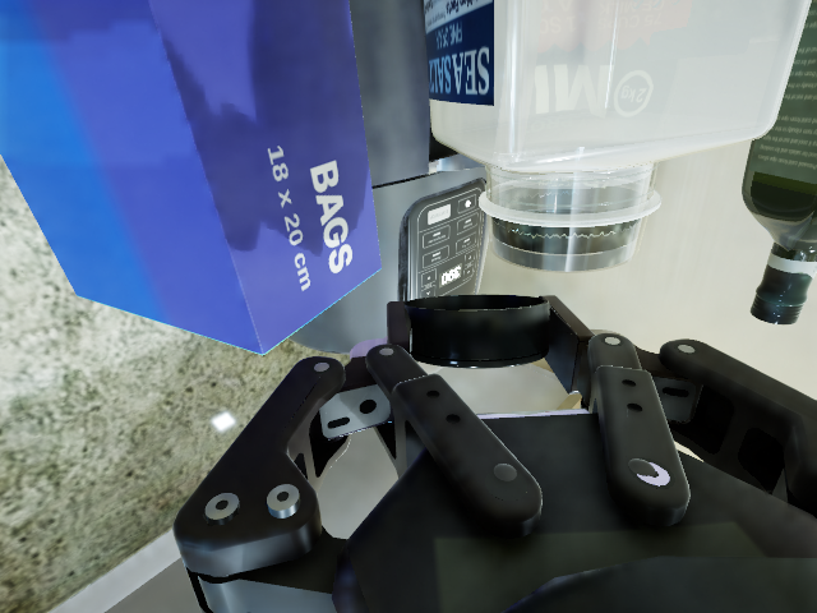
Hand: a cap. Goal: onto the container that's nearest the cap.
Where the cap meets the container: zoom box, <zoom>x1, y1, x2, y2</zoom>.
<zoom>270, 20, 760, 510</zoom>
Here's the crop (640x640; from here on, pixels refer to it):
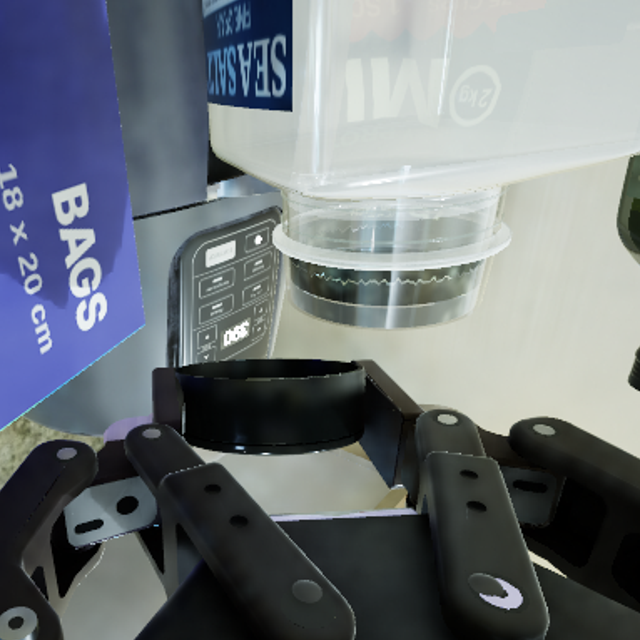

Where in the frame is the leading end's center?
[266, 367]

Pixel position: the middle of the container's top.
[379, 292]

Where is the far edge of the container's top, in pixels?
[373, 264]

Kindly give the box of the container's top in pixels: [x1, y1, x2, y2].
[286, 264, 482, 330]

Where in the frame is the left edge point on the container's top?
[285, 293]

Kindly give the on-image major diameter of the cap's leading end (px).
192 px

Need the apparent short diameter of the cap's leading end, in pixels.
21 px

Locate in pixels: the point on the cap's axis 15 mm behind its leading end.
[266, 417]

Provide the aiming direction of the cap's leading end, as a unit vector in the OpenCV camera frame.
[-0.03, -0.99, -0.12]

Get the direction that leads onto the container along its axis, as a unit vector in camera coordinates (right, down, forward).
[-0.09, -0.88, -0.47]

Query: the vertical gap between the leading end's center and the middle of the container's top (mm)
21.5 mm

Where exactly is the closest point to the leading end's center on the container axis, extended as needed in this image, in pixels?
[373, 364]

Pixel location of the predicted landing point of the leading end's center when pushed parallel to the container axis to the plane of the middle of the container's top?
[264, 297]

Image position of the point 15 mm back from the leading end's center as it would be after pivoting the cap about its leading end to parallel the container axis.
[267, 410]

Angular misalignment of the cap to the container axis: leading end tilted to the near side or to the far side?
far side

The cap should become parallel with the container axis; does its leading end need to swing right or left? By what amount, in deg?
right, 2°

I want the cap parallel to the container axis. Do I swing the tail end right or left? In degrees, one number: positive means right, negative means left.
-2

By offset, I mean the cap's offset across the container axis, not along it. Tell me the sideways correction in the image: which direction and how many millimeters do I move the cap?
Right, 29.9 mm

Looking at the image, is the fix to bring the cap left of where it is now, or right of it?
The fix is to bring it right.

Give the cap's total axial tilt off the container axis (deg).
22°
